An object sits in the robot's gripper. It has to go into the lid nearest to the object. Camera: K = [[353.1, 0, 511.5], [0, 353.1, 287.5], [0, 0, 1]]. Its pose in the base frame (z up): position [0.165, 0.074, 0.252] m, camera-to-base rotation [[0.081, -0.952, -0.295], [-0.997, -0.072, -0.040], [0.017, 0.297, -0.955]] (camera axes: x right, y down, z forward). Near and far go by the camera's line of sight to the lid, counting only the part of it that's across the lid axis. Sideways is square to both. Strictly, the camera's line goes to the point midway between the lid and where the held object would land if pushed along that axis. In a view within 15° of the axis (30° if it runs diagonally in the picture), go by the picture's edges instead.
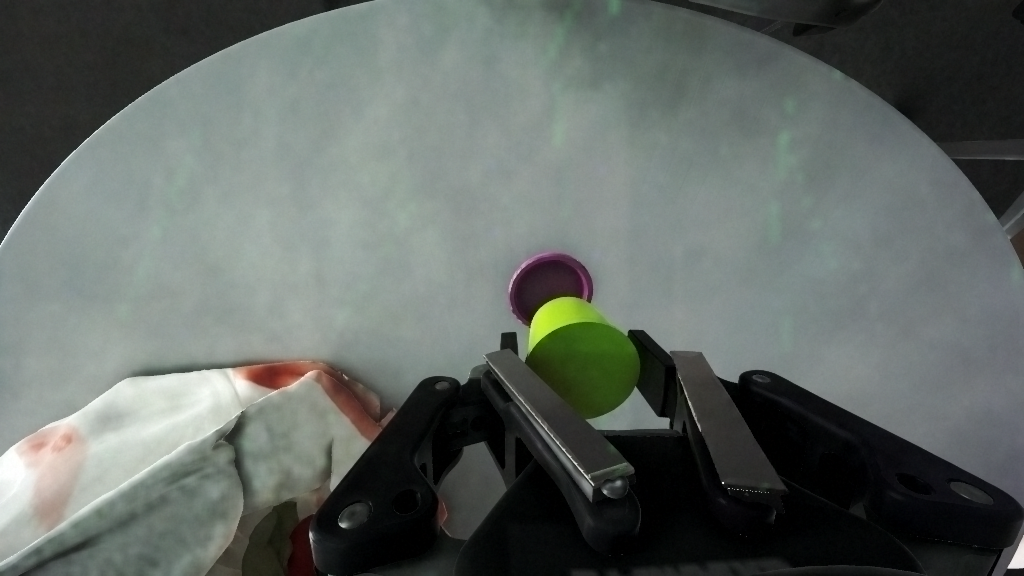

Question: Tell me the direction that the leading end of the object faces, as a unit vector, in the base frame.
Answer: [-0.02, 0.02, -1.00]
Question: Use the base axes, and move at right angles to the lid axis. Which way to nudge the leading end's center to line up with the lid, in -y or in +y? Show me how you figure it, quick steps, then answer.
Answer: Move right ≈ -0.9 mm, along [0.45, -0.89, 0.00]
Move away from the camera ≈ -11.4 mm, along [-0.89, -0.45, 0.00]
y: -0.9 × -0.89 + -11.4 × -0.45 = 5.9 mm
=> +y
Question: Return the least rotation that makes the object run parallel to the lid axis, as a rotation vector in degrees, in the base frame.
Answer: [-1, -1, 0]
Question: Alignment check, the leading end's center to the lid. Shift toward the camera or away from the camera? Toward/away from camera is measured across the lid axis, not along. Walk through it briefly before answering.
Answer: Leading end at (565, 327), lid at (550, 294)
Gap along the axis ≈ 26.3 mm
Pushed straight in, it lands at (558, 310)
Its miss has a component of 17.8 px away from the camera
Scale that way ≈ 1.56 px/mm
Offset = 17.8 / 1.56 = 11.4 mm
=> toward
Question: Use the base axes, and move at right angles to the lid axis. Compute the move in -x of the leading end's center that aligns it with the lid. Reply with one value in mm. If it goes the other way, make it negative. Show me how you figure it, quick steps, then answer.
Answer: Move right ≈ -0.9 mm, along [0.45, -0.89, 0.00]
Move away from the camera ≈ -11.4 mm, along [-0.89, -0.45, 0.00]
x: -0.9 × 0.45 + -11.4 × -0.89 = 9.7 mm
=> -9.7
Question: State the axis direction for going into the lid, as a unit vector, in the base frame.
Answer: [0.00, 0.00, -1.00]
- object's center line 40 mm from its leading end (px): (582, 364)
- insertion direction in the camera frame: [-0.02, -0.30, 0.95]
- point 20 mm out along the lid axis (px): (555, 305)
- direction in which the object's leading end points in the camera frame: [-0.04, -0.28, 0.96]
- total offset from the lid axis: 11.4 mm
